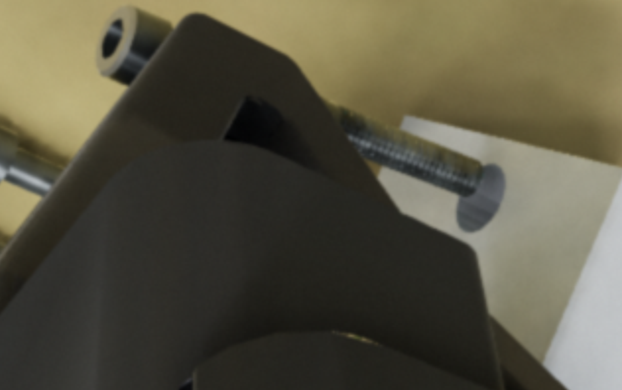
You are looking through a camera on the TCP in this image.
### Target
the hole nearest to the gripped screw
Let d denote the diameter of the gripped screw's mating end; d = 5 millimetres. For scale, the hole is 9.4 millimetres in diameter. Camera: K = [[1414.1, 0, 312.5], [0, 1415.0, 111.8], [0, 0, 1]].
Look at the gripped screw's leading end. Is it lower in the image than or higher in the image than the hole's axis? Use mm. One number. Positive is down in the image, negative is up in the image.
-1.7
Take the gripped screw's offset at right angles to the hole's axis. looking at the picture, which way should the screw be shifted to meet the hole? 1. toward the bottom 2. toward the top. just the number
1
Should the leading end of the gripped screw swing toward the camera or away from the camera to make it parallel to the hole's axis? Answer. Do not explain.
toward
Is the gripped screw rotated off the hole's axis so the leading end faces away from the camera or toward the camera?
away
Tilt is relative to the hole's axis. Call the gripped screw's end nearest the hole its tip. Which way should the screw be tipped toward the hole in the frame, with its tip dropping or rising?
dropping
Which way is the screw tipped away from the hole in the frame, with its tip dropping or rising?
rising
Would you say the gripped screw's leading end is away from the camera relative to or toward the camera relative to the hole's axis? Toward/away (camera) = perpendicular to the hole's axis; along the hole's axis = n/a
away
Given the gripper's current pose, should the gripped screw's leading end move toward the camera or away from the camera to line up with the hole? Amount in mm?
1.6 mm toward
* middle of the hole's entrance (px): (480, 198)
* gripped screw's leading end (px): (472, 179)
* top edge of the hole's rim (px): (497, 164)
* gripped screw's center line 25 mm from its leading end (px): (312, 116)
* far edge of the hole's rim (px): (462, 189)
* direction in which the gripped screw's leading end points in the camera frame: [0.80, 0.31, 0.51]
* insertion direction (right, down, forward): [0.81, 0.40, 0.43]
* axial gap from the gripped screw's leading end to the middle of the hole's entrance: 1.3 mm
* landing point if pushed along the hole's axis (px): (480, 182)
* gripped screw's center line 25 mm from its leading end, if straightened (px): (310, 98)
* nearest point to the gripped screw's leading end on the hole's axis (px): (472, 194)
